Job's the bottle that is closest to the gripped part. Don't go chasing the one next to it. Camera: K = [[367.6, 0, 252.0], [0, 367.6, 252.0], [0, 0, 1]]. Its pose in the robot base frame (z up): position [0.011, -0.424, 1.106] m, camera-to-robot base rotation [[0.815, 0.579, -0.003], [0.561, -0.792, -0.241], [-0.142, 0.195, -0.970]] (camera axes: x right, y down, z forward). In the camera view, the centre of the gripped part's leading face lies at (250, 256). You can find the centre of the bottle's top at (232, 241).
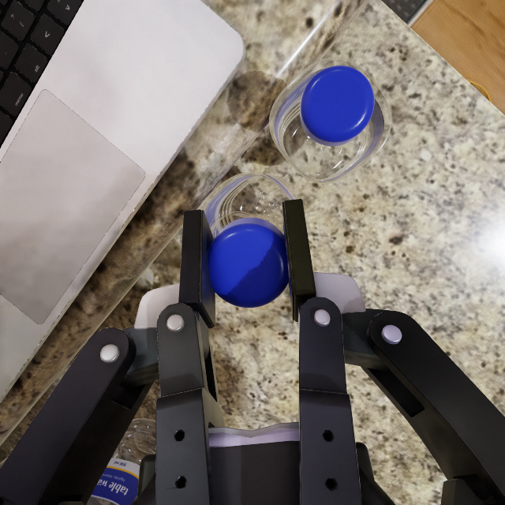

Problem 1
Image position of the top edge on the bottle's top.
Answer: (232, 215)

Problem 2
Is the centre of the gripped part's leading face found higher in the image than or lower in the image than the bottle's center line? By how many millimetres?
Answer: 0.5 mm lower

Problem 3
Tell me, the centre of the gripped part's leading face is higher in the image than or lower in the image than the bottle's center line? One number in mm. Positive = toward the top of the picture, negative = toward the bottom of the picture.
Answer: -0.5

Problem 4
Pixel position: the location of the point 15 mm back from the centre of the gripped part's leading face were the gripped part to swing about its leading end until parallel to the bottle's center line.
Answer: (244, 265)

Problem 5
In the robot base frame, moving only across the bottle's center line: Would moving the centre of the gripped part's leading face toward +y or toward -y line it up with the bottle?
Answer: -y

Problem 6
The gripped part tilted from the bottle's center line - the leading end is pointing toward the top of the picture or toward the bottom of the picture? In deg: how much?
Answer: 0°

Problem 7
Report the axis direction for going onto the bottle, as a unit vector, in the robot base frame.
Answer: [0.00, 0.00, -1.00]

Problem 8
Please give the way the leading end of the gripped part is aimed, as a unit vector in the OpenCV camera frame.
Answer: [0.05, -0.20, 0.98]

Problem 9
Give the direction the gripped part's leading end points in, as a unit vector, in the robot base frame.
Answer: [-0.08, -0.05, -1.00]

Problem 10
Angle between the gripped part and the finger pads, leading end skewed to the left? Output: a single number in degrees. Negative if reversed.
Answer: 0

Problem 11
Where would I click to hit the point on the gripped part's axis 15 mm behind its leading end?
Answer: (248, 265)

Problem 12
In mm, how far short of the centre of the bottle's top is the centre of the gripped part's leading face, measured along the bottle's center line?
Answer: Hard to tell from nearly end-on: about 26 to 45 mm. A look from the side would settle it.

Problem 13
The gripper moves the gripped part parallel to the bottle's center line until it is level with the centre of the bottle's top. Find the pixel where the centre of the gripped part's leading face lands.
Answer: (260, 243)

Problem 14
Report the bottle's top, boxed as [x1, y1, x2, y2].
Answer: [206, 215, 258, 266]

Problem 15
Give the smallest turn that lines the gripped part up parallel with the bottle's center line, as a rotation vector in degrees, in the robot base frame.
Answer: [3, -5, 0]
